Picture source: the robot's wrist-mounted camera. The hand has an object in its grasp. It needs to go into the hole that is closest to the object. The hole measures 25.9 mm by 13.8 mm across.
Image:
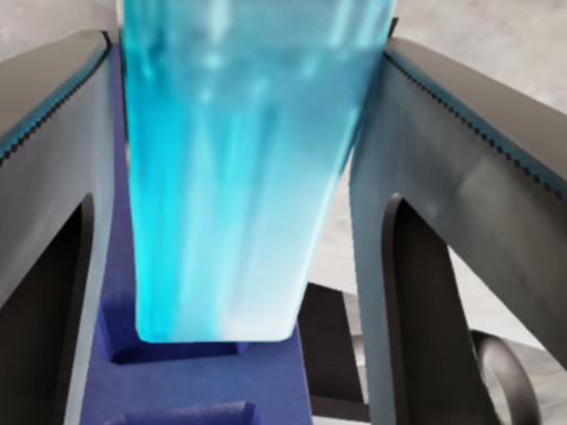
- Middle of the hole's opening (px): (173, 322)
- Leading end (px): (215, 315)
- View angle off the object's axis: 30°
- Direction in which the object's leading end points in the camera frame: [-0.08, 0.55, 0.83]
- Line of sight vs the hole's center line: 23°
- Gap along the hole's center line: 10.3 mm
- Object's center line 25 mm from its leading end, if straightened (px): (221, 236)
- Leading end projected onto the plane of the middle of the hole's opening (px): (213, 340)
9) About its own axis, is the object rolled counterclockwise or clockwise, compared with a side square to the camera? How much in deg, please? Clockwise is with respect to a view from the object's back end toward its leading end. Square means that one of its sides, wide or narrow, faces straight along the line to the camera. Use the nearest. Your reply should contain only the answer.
Counterclockwise, 6°
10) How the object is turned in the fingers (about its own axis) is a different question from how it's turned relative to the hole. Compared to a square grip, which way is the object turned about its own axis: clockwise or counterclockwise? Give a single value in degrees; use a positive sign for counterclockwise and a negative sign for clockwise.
4
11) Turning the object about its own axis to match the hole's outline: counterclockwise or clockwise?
Counterclockwise
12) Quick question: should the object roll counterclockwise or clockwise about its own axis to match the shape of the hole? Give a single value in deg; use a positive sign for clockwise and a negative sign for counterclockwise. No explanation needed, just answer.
-3
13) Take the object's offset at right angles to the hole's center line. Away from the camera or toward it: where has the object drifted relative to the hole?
Toward it
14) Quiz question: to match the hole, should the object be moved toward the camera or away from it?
Away from it
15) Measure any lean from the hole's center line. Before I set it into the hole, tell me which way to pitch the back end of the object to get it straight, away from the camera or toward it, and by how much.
Toward the camera by 6°
